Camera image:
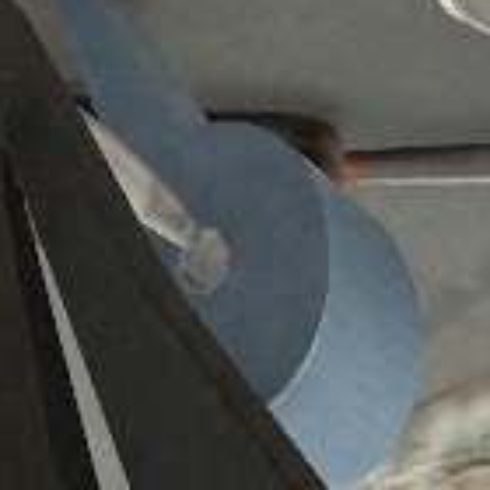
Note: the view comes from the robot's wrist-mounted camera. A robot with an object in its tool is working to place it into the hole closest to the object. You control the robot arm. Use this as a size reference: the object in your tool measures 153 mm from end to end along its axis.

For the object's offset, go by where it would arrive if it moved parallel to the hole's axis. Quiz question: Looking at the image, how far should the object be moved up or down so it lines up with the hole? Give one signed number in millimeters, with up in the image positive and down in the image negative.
-1.6 mm
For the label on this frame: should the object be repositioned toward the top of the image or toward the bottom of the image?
Bottom
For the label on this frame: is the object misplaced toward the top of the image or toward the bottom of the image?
Top
